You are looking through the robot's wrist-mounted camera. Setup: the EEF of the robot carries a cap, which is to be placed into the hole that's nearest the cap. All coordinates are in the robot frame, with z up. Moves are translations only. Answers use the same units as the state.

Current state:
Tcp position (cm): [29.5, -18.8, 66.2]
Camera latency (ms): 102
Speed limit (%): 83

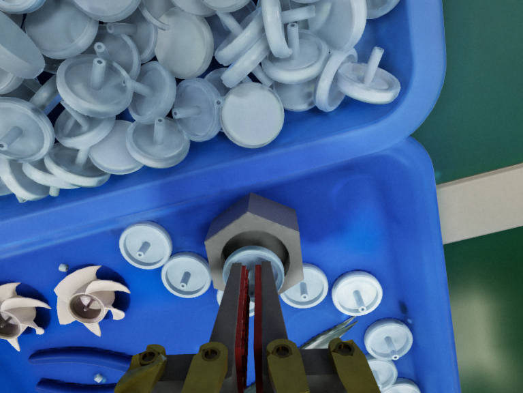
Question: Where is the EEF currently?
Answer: [29.5, -18.8, 66.2]
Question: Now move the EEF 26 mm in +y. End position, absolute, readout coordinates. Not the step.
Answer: [29.5, -16.2, 66.2]
